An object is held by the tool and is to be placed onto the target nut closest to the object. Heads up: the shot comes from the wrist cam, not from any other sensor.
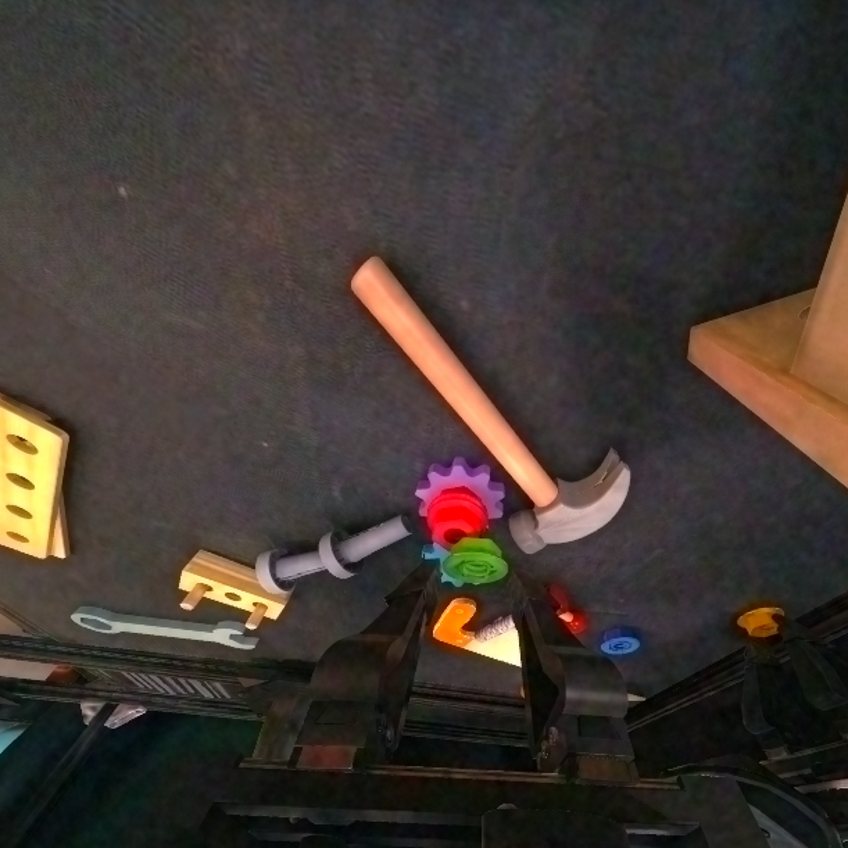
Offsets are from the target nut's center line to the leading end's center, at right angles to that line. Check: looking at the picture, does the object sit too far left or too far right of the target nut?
Too far right
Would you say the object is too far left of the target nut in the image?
No
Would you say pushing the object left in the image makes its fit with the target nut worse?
No
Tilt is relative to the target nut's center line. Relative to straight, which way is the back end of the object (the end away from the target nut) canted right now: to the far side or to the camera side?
Far side
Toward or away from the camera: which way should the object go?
Toward the camera
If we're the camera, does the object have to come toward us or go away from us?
toward us
